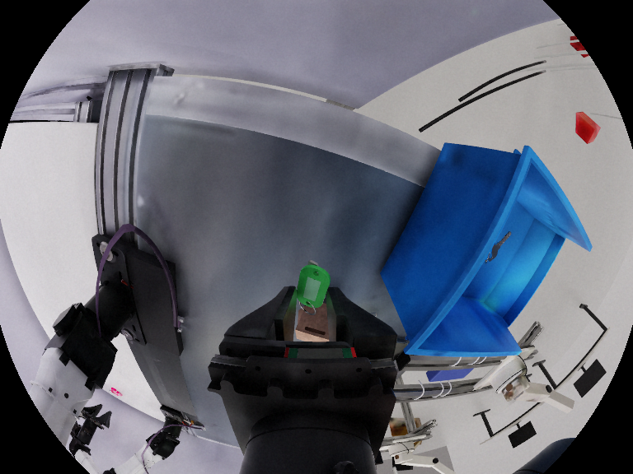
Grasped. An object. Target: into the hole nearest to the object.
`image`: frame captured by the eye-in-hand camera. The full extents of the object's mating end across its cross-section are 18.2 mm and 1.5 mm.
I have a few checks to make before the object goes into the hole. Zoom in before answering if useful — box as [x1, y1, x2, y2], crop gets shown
[240, 250, 350, 360]
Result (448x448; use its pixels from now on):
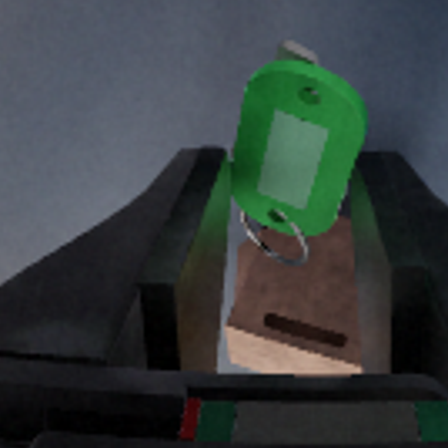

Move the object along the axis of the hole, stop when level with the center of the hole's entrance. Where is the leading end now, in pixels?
(271, 314)

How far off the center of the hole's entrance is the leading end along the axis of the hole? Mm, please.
31.6 mm

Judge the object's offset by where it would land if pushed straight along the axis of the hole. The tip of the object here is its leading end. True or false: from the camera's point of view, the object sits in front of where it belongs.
False

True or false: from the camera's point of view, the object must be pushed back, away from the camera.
False

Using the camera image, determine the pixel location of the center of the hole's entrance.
(304, 331)

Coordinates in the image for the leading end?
(268, 253)

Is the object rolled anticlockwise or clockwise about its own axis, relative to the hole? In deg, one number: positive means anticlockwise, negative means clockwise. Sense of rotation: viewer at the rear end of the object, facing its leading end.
-20

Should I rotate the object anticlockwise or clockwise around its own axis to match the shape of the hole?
anticlockwise

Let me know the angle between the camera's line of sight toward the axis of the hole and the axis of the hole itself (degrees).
23

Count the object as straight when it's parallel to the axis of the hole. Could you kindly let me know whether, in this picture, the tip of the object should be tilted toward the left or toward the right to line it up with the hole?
The tip should be tilted toward the right.

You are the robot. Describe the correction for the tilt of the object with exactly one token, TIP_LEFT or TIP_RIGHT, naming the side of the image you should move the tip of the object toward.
TIP_RIGHT

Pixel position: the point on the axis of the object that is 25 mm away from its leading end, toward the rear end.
(282, 190)

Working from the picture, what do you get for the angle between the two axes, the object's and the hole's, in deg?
7
